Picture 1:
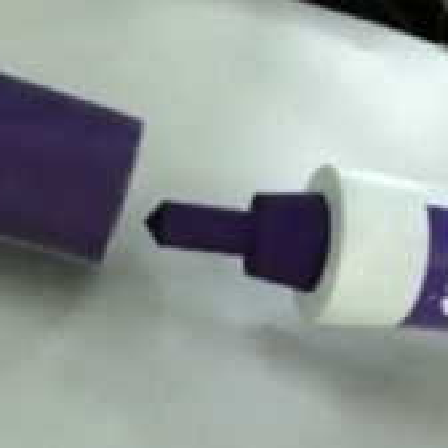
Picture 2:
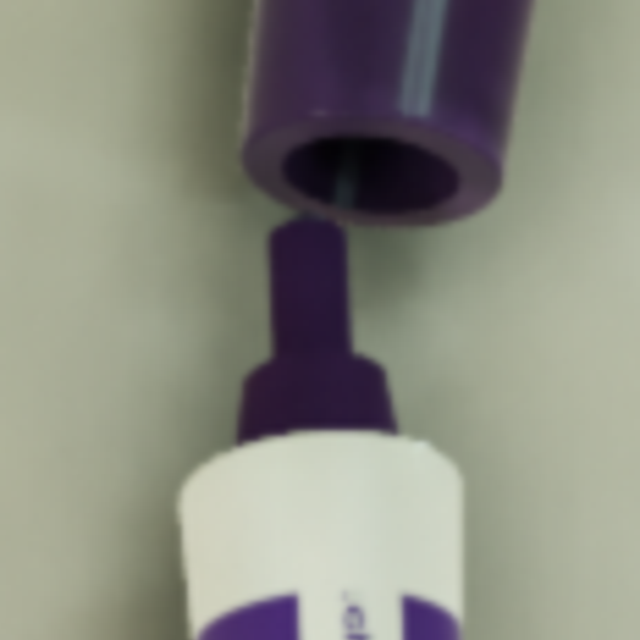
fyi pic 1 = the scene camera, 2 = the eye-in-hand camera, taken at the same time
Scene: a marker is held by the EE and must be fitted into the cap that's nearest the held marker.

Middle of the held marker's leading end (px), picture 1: (142, 221)
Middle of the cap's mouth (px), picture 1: (125, 193)
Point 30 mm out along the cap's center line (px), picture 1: (377, 276)
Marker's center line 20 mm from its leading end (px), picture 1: (322, 243)
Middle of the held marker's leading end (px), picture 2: (305, 209)
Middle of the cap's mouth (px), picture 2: (370, 175)
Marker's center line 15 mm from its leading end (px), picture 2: (316, 428)
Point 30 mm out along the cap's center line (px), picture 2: (306, 635)
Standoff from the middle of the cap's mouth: 3 mm
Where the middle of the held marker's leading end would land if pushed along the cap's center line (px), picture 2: (310, 170)
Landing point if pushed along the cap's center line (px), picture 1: (118, 213)

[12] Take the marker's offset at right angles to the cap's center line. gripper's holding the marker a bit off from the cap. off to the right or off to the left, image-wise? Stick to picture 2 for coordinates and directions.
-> to the left

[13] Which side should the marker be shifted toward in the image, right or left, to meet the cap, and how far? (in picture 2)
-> Right, 4 mm

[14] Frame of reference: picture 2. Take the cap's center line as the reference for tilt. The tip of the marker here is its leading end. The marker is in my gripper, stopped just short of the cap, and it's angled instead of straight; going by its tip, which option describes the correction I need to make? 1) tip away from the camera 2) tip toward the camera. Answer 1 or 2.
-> 2

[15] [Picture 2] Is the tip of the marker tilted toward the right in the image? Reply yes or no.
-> no

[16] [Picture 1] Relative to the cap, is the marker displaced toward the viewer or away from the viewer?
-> Toward the viewer

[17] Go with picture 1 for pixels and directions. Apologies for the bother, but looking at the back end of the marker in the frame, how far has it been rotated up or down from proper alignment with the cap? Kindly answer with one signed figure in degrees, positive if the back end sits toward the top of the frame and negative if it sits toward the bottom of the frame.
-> +10.4°
